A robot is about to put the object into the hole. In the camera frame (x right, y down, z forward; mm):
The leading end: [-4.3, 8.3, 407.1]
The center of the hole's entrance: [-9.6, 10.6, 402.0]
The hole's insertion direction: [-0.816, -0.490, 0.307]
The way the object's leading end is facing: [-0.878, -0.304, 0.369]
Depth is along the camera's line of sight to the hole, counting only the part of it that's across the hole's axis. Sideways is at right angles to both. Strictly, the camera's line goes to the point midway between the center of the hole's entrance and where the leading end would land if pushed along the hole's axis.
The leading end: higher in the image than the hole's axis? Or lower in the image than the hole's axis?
higher

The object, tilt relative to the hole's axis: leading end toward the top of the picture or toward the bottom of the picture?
down

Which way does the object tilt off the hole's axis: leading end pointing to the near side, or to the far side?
far side

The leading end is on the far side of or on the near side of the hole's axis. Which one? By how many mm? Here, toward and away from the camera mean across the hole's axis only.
far side, 5.7 mm
